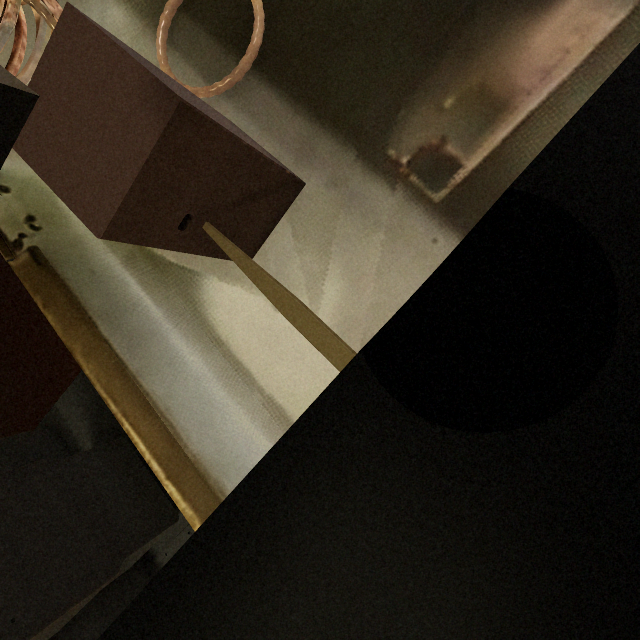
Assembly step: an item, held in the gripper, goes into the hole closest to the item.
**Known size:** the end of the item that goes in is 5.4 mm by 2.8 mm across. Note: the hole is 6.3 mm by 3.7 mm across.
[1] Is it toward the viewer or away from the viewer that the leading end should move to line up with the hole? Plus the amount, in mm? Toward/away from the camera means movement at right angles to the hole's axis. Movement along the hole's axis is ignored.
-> 3.0 mm toward
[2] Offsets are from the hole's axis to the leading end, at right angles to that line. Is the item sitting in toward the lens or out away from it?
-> out
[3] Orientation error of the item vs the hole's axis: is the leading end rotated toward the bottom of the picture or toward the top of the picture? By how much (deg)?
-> 0°
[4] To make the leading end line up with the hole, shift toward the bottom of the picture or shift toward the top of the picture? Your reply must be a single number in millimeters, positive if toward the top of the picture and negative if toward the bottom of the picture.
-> -3.9
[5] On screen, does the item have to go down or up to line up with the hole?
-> Down
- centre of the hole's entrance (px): (185, 222)
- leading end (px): (205, 225)
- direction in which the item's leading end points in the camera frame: [-0.71, -0.67, 0.23]
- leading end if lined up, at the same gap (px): (193, 229)
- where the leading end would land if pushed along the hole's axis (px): (197, 217)
